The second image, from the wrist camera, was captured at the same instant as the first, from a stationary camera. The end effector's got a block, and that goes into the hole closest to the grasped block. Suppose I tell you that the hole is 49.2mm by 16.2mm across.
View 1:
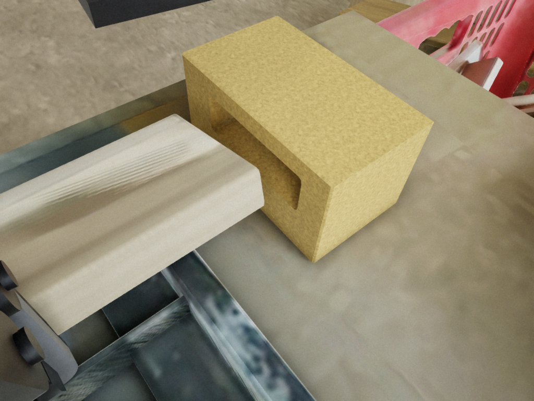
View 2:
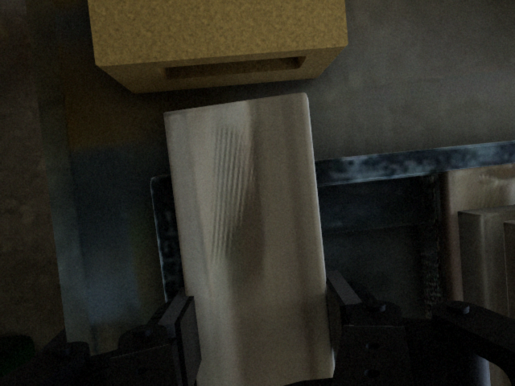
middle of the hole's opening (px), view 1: (251, 151)
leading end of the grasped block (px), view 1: (216, 155)
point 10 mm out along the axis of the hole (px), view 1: (227, 164)
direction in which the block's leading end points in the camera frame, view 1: [0.77, -0.48, 0.42]
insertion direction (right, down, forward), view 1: [0.78, -0.48, 0.41]
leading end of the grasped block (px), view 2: (236, 105)
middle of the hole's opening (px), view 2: (232, 68)
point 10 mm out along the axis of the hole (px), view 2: (235, 97)
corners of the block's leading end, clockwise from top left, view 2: (161, 112), (305, 91), (308, 98), (178, 117)
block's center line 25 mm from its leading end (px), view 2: (244, 180)
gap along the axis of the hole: 13.6 mm
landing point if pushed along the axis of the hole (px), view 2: (232, 63)
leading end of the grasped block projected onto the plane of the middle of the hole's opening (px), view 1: (251, 137)

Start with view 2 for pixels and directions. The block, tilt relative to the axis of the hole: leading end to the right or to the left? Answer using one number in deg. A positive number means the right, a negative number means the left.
-1

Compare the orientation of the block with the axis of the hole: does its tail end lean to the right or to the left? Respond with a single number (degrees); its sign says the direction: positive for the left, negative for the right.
-1

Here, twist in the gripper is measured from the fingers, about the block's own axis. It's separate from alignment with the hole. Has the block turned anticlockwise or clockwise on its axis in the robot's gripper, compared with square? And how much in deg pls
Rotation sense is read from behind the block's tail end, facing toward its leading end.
anticlockwise, 11 degrees

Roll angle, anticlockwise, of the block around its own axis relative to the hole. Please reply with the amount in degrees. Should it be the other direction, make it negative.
+14

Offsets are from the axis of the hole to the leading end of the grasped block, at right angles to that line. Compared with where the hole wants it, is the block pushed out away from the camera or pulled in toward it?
Pulled in

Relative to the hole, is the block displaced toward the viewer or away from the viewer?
Toward the viewer
